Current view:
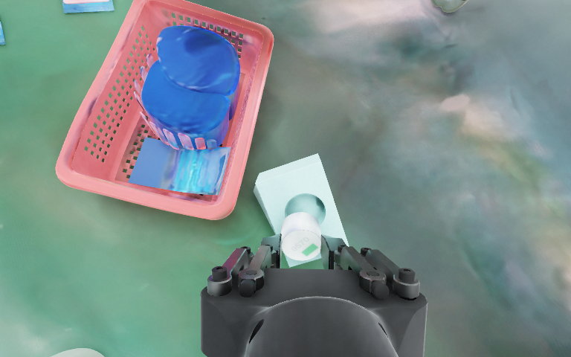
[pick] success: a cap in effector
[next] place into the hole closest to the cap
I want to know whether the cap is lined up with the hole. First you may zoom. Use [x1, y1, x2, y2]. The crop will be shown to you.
[240, 170, 350, 280]
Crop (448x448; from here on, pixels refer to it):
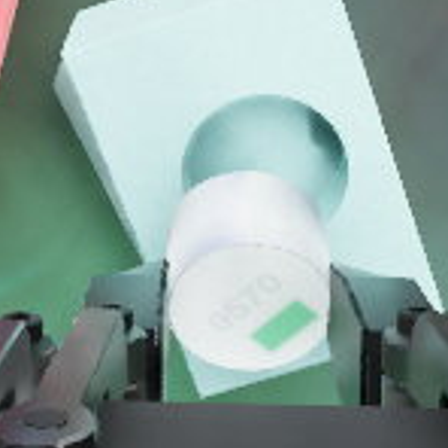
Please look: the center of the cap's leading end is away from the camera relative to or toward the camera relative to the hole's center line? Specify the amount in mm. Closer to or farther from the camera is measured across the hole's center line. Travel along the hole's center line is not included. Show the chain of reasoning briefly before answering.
Leading end at (245,235), hole at (264,173)
Gap along the axis ≈ 6.9 mm
Pushed straight in, it lands at (244,220)
Its miss has a component of 44.8 px away from the camera
Scale that way ≈ 4.42 px/mm
Offset = 44.8 / 4.42 = 10.1 mm
So: 10.1 mm away
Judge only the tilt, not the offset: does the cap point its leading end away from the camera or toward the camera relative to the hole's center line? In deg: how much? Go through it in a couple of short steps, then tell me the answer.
If it were straight, the cap would be seen about 27° from end-on
It's seen about 39° from end-on
Its rear end leans 39 - 27 = 12° away from the camera, so its leading end points toward the camera
So: 12 degrees toward
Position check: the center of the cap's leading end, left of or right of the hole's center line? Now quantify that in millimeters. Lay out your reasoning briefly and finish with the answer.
Leading end at (245,235), hole at (264,173)
Gap along the axis ≈ 6.9 mm
Pushed straight in, it lands at (244,220)
Its miss has a component of 23.0 px left
Scale that way ≈ 4.82 px/mm
Offset = 23.0 / 4.82 = 4.8 mm
So: 4.8 mm left
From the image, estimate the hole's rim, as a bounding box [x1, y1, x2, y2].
[181, 94, 348, 249]
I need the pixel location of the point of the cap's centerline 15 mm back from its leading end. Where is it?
(247,285)
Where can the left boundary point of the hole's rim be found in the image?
(180,179)
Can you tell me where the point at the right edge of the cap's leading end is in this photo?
(325,230)
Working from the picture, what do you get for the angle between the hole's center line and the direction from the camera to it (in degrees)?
24
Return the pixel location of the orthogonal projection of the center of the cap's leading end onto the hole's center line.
(266,188)
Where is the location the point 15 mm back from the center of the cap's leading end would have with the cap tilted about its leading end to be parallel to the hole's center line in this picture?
(247,272)
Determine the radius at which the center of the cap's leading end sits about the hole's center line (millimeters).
11.2
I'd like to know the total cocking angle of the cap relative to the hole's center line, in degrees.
12
